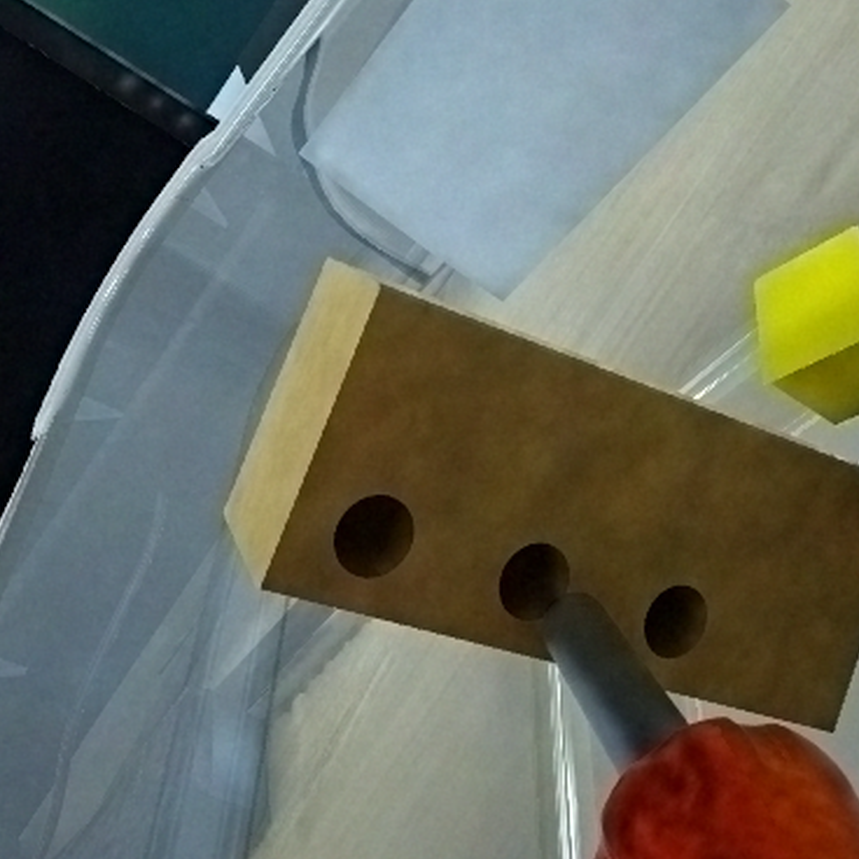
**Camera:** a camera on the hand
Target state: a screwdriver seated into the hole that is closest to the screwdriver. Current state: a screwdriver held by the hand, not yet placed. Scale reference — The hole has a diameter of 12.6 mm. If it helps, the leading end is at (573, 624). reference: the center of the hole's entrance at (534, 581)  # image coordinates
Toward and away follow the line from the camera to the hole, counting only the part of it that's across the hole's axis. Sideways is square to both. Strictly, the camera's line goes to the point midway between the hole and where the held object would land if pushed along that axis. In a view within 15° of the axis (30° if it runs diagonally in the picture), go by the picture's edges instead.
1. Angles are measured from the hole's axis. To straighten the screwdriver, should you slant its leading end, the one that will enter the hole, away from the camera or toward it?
toward
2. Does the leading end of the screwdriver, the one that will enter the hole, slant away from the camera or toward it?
away
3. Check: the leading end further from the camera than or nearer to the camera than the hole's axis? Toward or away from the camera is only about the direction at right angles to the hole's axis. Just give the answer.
Further
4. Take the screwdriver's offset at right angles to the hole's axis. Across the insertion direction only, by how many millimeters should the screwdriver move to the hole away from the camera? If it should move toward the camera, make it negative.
-1.7 mm
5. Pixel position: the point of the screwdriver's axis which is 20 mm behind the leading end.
(616, 691)
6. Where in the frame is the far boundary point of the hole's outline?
(558, 604)
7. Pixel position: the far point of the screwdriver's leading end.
(595, 646)
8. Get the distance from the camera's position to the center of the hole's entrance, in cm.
18.1 cm
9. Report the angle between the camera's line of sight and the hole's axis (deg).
35.0
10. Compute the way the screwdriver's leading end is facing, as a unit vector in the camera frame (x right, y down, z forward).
[-0.18, -0.01, 0.98]
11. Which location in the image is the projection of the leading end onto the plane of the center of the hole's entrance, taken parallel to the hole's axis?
(538, 591)
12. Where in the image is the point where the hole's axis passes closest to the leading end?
(568, 614)
